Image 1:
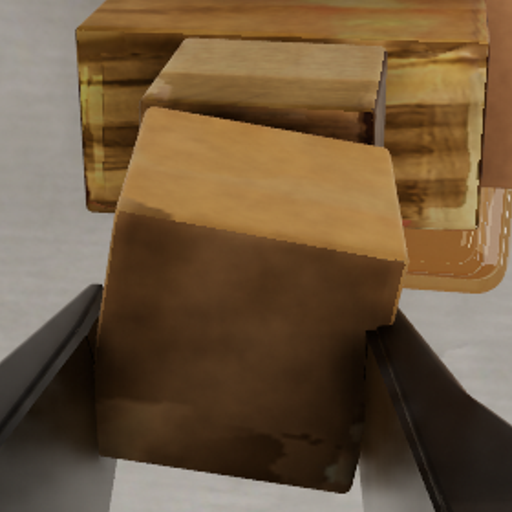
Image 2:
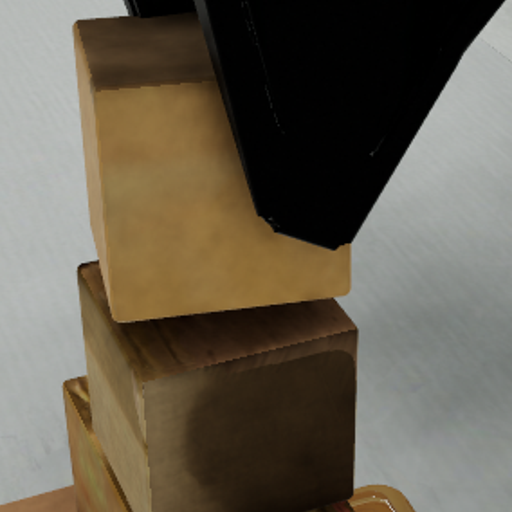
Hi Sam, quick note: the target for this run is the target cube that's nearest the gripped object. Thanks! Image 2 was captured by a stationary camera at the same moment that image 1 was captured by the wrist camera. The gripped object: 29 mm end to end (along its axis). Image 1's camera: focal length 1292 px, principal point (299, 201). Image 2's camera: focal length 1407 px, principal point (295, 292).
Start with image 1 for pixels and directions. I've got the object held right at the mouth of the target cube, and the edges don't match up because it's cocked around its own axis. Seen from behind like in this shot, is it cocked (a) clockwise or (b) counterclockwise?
a
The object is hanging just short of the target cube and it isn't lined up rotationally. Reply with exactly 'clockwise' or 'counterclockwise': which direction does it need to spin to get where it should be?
counterclockwise
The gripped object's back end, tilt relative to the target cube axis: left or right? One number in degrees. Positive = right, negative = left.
7
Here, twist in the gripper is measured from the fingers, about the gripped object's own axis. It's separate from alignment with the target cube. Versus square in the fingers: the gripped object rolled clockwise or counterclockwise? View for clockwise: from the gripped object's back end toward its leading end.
Clockwise
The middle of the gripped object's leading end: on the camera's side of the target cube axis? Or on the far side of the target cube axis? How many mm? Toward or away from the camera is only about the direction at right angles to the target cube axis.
0.4 mm to the far side
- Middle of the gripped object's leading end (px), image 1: (248, 234)
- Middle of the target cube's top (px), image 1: (255, 216)
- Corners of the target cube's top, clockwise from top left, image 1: (135, 98), (376, 109), (368, 328), (143, 314)
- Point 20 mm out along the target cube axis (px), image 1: (229, 287)
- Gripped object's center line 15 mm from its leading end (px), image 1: (244, 294)
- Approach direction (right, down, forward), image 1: [0.11, -0.38, 0.92]
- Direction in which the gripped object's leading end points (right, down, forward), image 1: [0.00, -0.42, 0.91]
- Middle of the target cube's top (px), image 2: (212, 292)
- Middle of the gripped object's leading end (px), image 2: (214, 261)
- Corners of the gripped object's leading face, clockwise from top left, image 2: (90, 228), (299, 206), (353, 298), (113, 327)
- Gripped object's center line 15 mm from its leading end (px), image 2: (209, 151)
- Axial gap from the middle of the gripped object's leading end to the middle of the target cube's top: 4.7 mm
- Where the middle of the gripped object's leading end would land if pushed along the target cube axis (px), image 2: (215, 292)
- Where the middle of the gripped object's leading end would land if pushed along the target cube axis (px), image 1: (254, 219)
